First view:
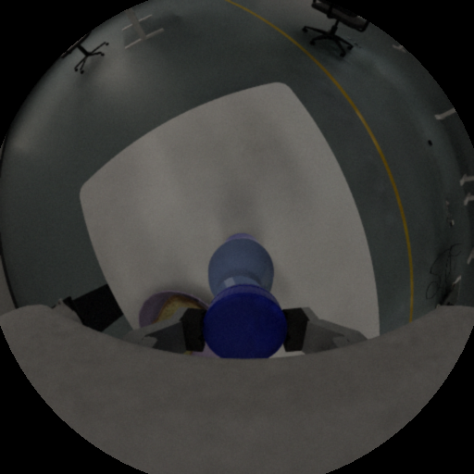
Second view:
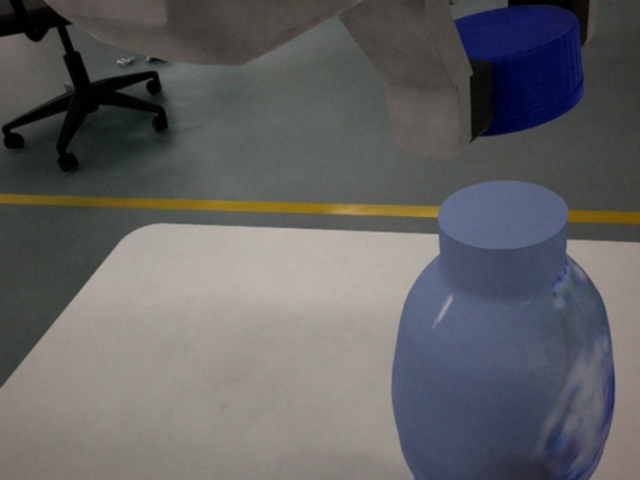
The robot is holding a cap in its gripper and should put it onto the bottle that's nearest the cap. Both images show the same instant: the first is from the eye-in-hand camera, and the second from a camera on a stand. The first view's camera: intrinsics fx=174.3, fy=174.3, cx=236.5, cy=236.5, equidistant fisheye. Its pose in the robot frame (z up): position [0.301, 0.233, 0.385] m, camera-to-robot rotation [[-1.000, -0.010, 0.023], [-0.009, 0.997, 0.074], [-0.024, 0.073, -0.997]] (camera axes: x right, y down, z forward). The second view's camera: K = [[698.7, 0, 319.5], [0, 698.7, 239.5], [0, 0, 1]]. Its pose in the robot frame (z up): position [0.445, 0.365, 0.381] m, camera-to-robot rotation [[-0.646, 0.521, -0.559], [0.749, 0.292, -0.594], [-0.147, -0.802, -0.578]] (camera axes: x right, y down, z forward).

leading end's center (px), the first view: (244, 318)
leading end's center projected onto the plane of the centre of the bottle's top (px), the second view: (499, 206)
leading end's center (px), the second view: (499, 101)
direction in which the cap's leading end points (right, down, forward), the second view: [0.25, 0.82, 0.51]
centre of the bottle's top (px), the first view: (240, 298)
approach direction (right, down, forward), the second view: [0.15, 0.80, 0.58]
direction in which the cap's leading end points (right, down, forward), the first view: [0.04, 0.06, 1.00]
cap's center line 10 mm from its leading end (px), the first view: (244, 325)
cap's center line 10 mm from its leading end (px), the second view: (494, 63)

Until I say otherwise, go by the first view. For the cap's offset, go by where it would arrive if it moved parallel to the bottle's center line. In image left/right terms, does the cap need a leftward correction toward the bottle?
Yes

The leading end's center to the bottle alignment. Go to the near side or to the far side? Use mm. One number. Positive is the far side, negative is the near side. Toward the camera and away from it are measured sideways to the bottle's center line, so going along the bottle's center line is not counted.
2

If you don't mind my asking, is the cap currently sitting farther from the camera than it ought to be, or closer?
closer

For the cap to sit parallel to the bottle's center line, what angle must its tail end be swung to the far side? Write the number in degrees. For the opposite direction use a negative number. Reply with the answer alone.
8

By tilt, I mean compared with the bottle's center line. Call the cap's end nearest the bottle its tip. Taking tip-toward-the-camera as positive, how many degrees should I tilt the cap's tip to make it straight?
8 degrees
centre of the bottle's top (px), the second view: (501, 212)
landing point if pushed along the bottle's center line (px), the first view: (243, 295)

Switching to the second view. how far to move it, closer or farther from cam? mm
closer, 3 mm
